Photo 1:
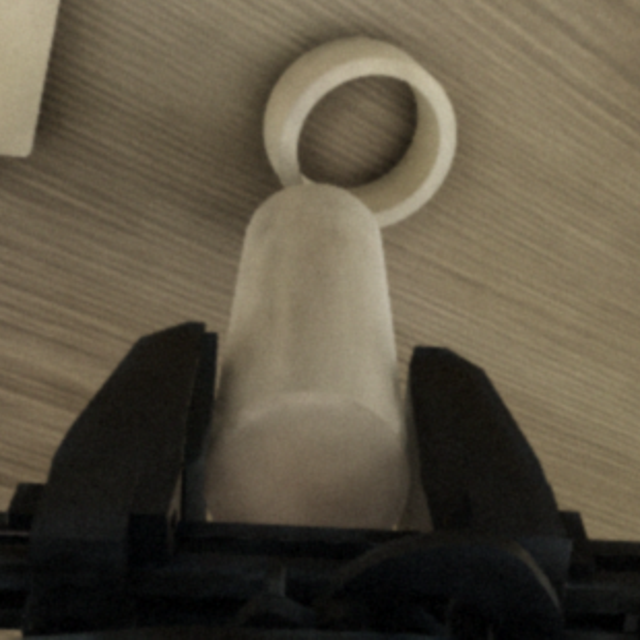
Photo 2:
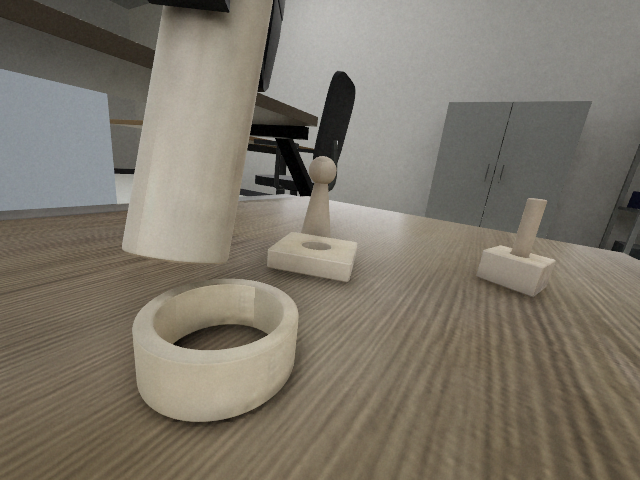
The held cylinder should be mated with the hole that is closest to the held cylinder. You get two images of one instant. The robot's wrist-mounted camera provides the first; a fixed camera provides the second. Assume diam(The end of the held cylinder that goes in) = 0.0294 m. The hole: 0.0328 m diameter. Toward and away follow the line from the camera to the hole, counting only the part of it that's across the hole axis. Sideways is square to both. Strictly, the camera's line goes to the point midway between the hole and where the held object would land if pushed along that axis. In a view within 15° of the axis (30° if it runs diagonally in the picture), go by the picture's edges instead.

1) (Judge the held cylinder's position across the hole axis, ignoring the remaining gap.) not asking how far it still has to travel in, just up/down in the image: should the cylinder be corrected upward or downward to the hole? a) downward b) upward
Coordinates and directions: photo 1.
b
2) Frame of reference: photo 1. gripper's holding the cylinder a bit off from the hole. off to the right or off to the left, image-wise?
to the left
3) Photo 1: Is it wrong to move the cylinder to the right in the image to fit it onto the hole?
No
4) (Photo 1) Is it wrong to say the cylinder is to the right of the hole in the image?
Yes
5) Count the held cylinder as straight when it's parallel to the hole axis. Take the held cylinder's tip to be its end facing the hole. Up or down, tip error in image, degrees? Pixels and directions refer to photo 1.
Down 5°
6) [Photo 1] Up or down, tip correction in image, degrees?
Up 5°
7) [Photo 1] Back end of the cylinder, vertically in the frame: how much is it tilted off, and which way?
5°, up
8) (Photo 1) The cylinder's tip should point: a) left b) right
a
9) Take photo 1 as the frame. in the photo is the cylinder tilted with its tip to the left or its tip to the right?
right
